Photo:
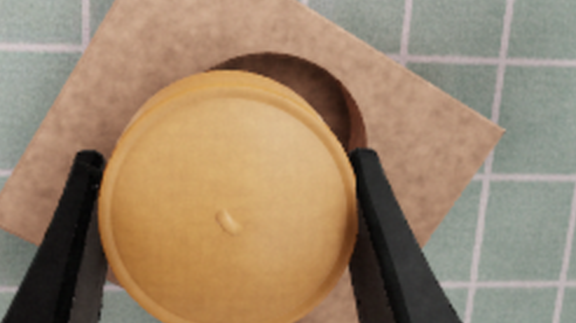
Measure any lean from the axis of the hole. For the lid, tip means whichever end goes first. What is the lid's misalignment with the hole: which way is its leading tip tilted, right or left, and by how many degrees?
Right, 2 degrees
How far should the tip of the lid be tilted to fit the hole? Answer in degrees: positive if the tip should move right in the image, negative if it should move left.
-2°
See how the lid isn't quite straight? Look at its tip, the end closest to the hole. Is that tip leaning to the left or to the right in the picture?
Right
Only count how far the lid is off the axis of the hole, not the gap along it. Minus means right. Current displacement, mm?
12.7 mm
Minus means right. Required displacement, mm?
-12.7 mm
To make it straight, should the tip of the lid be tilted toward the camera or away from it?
The tip should be tilted 7° toward the camera.
